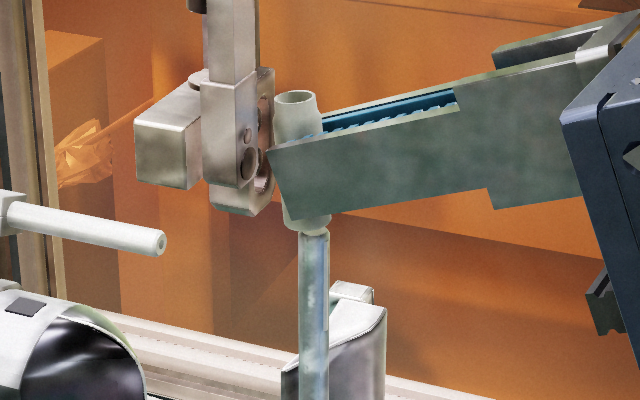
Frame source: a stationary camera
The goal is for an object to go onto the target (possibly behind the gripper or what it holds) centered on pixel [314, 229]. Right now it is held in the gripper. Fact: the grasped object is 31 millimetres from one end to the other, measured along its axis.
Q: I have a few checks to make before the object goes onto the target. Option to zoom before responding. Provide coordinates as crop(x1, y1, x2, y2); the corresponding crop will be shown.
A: crop(210, 100, 400, 290)
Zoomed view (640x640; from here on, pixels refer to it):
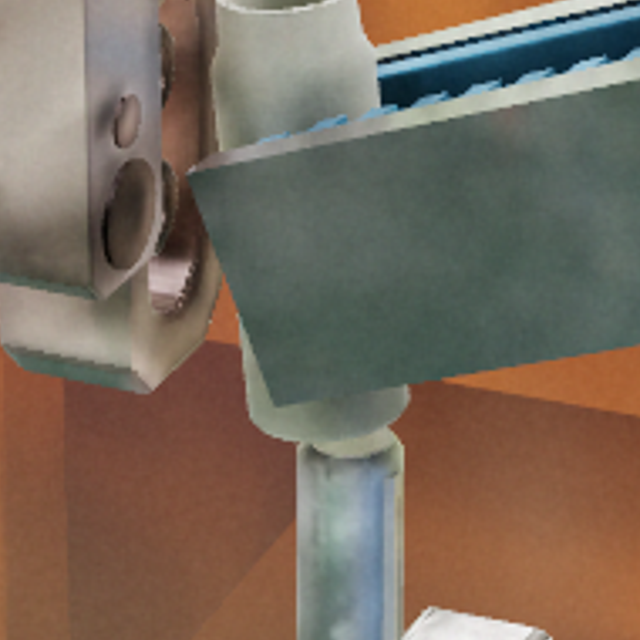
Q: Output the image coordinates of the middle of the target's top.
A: [350, 435]
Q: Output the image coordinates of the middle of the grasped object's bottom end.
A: [329, 411]
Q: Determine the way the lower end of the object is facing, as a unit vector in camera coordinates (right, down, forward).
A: [0.09, 0.92, 0.39]
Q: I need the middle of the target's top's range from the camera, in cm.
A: 33.6 cm
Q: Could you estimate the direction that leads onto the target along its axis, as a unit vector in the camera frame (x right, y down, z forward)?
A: [0.00, 0.90, 0.44]
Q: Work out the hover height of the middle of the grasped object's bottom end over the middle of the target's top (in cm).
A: 0.31 cm
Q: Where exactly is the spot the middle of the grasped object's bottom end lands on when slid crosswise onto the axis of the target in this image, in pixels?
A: [350, 395]
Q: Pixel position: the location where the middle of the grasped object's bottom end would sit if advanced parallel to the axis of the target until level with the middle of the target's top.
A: [329, 451]
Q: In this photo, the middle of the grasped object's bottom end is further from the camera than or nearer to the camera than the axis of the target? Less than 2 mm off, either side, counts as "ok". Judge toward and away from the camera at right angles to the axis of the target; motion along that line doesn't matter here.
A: Nearer
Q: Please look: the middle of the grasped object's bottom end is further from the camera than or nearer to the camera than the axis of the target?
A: Nearer
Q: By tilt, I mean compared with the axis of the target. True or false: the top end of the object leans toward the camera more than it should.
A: False
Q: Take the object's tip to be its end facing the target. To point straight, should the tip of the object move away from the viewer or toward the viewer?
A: away
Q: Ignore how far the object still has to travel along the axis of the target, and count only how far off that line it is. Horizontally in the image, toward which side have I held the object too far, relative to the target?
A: The left.
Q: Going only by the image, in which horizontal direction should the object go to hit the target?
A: Rightward
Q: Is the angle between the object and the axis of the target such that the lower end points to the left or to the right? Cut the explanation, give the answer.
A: Right
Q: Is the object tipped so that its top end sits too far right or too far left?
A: left
